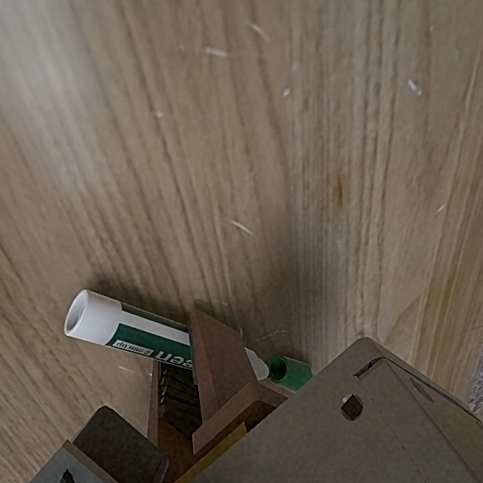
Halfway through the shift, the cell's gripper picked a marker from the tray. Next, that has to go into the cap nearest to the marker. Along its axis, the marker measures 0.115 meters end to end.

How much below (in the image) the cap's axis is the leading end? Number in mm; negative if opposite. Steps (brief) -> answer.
Leading end at [272, 374], cap at [277, 369]
Gap along the axis ≈ 4.5 mm
Pushed straight in, it lands at [277, 376]
Its miss has a component of 6.8 px down in the image
Scale that way ≈ 1.82 px/mm
Offset = 6.8 / 1.82 = 3.7 mm
=> 3.7
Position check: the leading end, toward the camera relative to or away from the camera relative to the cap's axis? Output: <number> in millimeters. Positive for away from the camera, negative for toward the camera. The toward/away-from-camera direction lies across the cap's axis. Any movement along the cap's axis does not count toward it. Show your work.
Leading end at [272, 374], cap at [277, 369]
Gap along the axis ≈ 4.5 mm
Pushed straight in, it lands at [277, 376]
Its miss has a component of 1.9 px toward the camera
Scale that way ≈ 1.29 px/mm
Offset = 1.9 / 1.29 = 1.5 mm
=> -1.5
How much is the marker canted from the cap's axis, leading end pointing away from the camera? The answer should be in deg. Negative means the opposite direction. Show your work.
Leading end at [272, 374]
50 mm back along its center line: [205, 353]
If it were straight, that would be at [200, 349]
The difference has a component of 5.5 px toward the camera
At about 1.11 px/mm, that's 5.5 / 1.11 = 5.0 mm
Its back end leans asin(5.0 / 50) = 6° that way, so its leading end points away from the camera
=> 6
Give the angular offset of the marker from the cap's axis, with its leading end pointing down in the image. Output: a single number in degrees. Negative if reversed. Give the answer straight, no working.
-1
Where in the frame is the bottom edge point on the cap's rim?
[274, 380]
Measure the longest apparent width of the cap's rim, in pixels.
22 px
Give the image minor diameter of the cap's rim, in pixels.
16 px
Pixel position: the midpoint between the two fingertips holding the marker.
[196, 344]
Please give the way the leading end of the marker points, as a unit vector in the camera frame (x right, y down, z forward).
[0.74, 0.40, 0.55]
